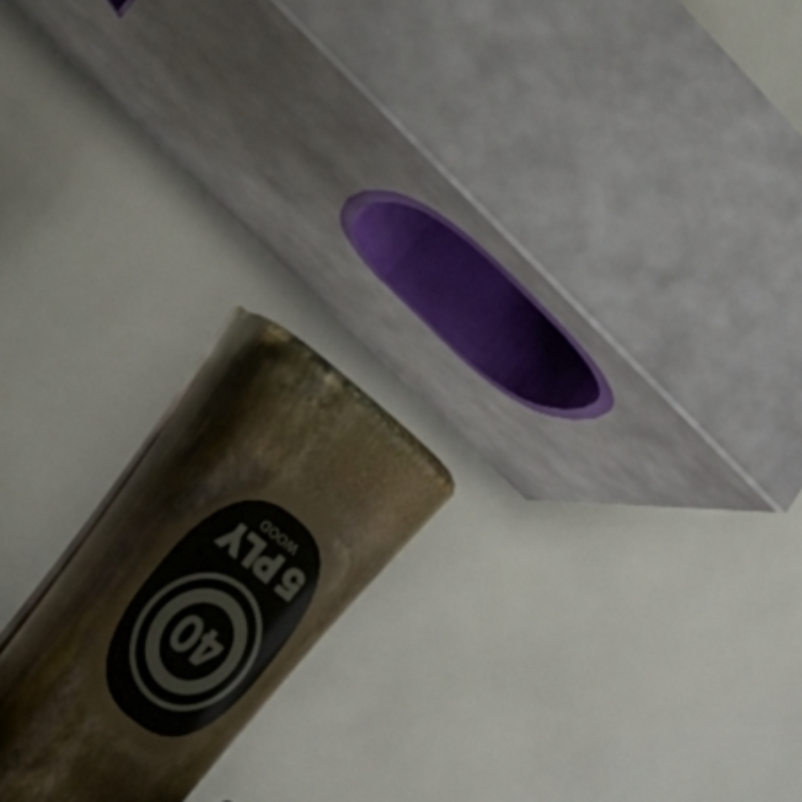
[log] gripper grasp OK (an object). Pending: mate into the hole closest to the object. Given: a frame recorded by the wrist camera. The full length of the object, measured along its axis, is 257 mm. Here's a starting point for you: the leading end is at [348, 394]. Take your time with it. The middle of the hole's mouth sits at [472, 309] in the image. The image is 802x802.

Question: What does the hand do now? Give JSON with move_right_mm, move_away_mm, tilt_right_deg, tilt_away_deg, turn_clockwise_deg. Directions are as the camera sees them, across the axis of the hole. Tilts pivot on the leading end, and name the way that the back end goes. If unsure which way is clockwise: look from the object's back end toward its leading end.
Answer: {"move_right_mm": 5.3, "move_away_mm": 14.3, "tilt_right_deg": 0, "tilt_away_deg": -6, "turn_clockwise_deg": 0}
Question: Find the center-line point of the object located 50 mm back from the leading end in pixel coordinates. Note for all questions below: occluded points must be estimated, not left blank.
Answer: [54, 748]
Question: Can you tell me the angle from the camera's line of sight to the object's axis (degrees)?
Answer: 81°
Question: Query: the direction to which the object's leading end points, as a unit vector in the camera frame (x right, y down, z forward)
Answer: [0.62, -0.74, 0.28]
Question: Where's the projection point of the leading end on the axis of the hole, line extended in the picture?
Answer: [363, 445]
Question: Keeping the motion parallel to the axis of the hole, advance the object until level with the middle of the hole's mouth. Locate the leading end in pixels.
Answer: [466, 251]
